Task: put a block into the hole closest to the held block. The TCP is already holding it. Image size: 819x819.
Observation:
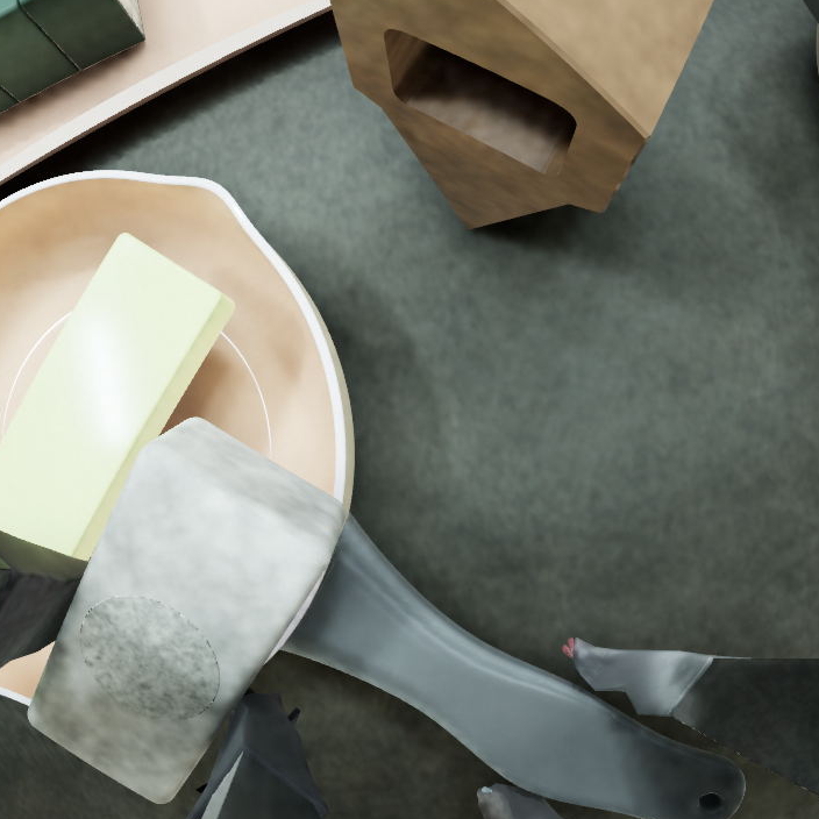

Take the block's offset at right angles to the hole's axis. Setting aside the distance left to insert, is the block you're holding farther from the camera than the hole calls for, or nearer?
Farther

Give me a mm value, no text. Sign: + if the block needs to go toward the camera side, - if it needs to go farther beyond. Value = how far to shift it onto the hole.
5

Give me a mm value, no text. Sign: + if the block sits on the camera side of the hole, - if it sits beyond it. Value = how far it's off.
-5

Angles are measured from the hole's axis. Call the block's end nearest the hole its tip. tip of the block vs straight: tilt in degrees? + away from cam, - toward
-12°
